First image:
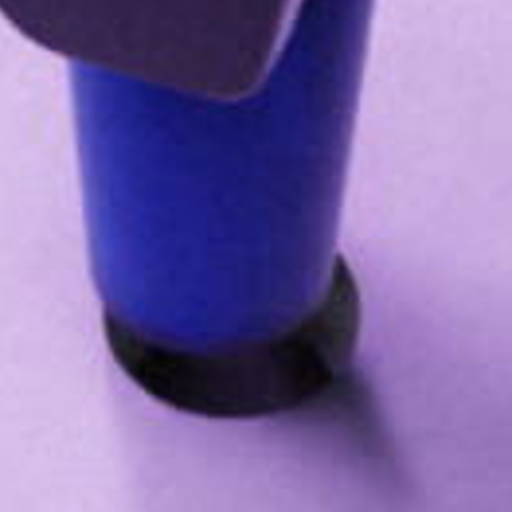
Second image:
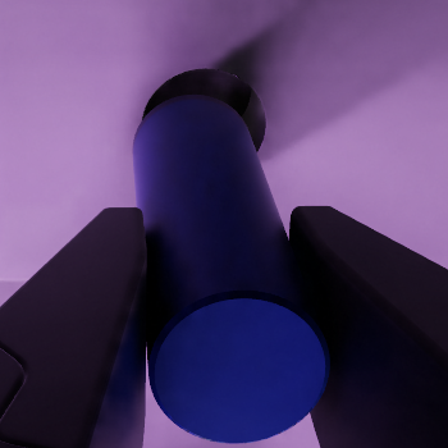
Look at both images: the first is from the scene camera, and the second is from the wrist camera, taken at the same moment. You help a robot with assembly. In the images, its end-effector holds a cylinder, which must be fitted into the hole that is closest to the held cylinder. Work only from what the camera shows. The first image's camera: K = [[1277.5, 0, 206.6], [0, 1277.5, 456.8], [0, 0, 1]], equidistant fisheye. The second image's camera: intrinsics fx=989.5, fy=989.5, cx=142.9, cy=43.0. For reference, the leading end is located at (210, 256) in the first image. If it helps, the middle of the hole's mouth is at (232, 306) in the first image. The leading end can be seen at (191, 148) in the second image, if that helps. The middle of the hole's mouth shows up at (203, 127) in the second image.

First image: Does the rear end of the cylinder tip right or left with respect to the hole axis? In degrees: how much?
right, 1 degree

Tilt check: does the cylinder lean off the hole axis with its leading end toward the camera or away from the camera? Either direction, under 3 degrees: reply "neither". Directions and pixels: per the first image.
neither

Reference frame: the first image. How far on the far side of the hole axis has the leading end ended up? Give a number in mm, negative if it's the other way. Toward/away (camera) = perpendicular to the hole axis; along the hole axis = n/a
2.5

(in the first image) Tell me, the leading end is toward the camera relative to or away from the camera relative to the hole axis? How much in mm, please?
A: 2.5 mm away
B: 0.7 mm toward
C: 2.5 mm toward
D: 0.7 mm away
A
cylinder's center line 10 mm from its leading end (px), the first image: (212, 155)
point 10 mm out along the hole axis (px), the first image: (233, 210)
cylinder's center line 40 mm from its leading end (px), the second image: (223, 317)
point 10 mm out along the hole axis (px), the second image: (211, 159)
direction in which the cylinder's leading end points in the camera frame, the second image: [-0.03, -0.31, 0.95]
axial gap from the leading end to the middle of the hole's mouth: 2.2 mm
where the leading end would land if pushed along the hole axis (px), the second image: (190, 142)
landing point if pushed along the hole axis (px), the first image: (211, 276)
